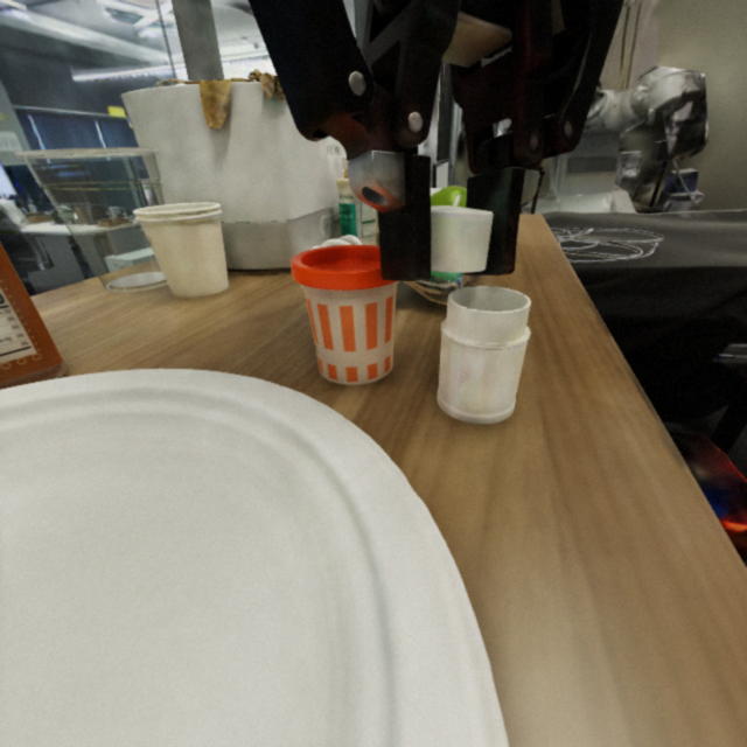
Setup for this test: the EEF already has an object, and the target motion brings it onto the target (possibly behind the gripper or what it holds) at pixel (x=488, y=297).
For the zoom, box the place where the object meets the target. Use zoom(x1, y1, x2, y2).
zoom(280, 110, 560, 390)
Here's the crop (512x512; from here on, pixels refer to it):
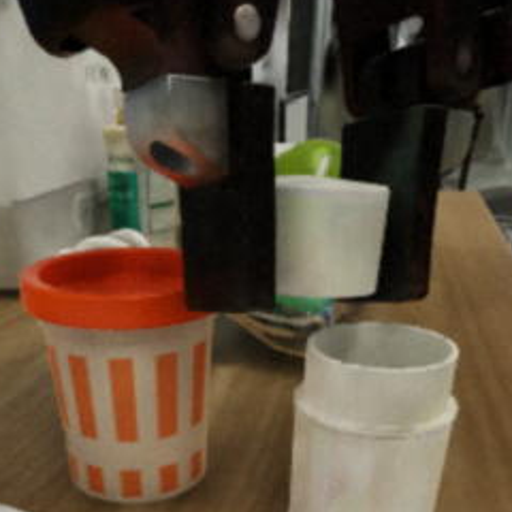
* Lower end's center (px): (294, 285)
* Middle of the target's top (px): (380, 343)
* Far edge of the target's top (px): (378, 321)
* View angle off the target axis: 71°
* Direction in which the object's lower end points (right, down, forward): [-0.04, 0.91, 0.41]
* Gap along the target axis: 9.7 mm
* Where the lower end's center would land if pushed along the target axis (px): (292, 330)
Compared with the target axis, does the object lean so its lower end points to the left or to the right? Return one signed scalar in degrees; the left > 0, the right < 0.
3
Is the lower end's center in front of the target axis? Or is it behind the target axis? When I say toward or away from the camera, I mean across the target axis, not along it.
Behind
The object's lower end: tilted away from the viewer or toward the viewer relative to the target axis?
Toward
